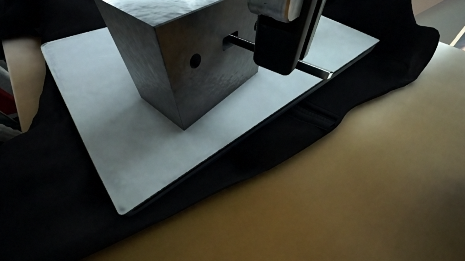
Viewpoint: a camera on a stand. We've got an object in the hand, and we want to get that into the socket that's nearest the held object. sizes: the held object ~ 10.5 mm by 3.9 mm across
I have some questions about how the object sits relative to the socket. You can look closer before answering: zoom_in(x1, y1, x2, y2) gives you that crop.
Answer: zoom_in(190, 0, 290, 100)
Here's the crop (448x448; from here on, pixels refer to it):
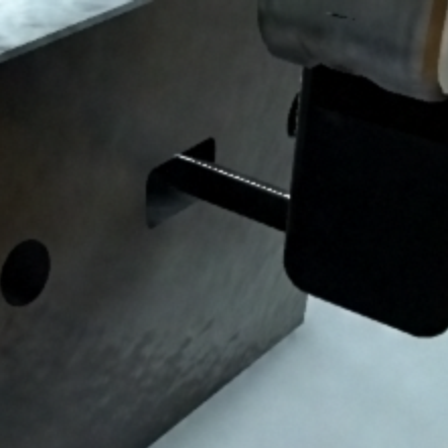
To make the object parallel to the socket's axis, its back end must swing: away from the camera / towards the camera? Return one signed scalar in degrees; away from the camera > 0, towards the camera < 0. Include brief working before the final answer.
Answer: If it were straight, the object would be seen about 56° from end-on
It's seen about 56° from end-on
Its back end leans 56 - 56 = 0°
So: 0
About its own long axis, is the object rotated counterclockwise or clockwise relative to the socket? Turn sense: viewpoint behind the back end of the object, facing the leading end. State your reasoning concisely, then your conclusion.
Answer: Across its leading end, its midline runs from (184, 188) to (192, 157)
Matched to the socket, that would run from (188, 187) to (188, 158)
So it's rolled about 26° clockwise
So: clockwise
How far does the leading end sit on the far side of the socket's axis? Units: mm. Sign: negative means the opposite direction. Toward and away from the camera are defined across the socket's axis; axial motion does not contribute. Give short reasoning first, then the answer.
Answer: Leading end at (188, 173), socket at (181, 182)
Gap along the axis ≈ 1.9 mm
Pushed straight in, it lands at (177, 168)
Its miss has a component of 9.2 px towards the camera
Scale that way ≈ 4.25 px/mm
Offset = 9.2 / 4.25 = 2.2 mm
So: -2.2
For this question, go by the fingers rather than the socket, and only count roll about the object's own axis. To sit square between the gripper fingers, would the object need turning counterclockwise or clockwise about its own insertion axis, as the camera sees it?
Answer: Counterclockwise
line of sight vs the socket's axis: 56°
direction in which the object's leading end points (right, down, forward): [-0.78, -0.49, 0.39]
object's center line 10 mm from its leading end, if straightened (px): (248, 200)
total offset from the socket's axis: 2.6 mm
